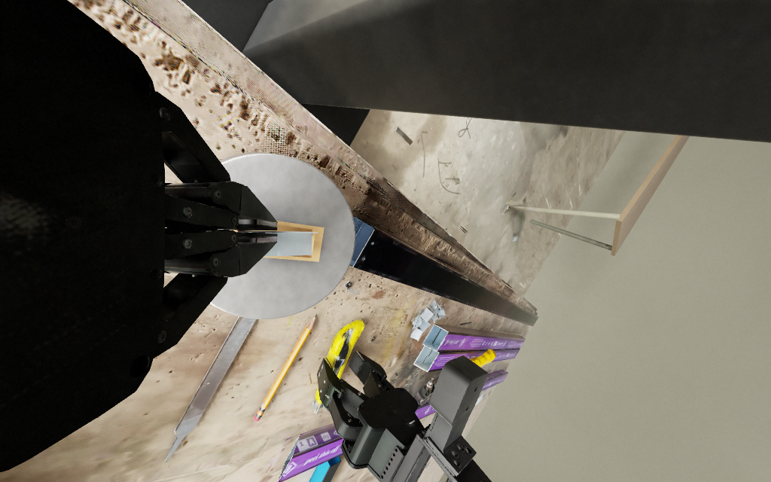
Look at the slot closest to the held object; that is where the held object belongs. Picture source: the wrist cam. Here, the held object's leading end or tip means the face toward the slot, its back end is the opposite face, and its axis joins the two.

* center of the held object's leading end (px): (277, 243)
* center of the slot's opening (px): (277, 239)
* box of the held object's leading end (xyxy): [238, 230, 311, 257]
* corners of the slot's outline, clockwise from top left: (238, 219), (315, 229), (311, 257), (234, 251)
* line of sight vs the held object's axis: 7°
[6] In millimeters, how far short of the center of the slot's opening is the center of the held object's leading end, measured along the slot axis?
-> Can't tell exactly from nearly end-on: about 0 to 15 mm. A look from the side would settle it.
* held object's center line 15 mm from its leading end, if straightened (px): (279, 247)
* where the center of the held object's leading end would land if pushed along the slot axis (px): (276, 241)
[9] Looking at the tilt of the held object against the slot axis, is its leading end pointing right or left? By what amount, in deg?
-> left, 3°
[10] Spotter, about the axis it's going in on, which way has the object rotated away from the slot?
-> Counterclockwise
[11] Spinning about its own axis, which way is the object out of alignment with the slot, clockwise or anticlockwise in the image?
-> It's out anticlockwise.
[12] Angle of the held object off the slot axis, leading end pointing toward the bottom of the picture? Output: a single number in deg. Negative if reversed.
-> 7
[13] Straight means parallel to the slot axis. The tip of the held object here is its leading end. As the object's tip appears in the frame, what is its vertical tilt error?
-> Tip tilted down
